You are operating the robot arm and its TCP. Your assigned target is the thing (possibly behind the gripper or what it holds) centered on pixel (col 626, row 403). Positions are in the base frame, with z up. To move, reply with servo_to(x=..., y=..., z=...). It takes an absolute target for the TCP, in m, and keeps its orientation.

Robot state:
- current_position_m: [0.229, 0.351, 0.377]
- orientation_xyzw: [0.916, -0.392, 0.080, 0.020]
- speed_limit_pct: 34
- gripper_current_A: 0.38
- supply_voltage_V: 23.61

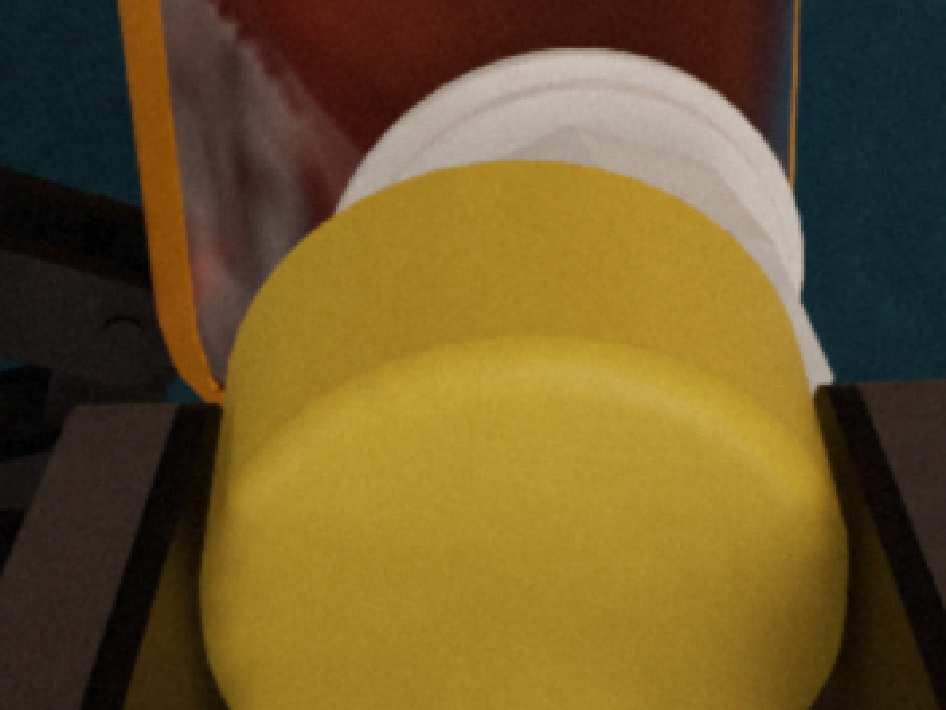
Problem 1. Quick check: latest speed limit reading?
34%
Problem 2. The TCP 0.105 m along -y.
servo_to(x=0.229, y=0.246, z=0.377)
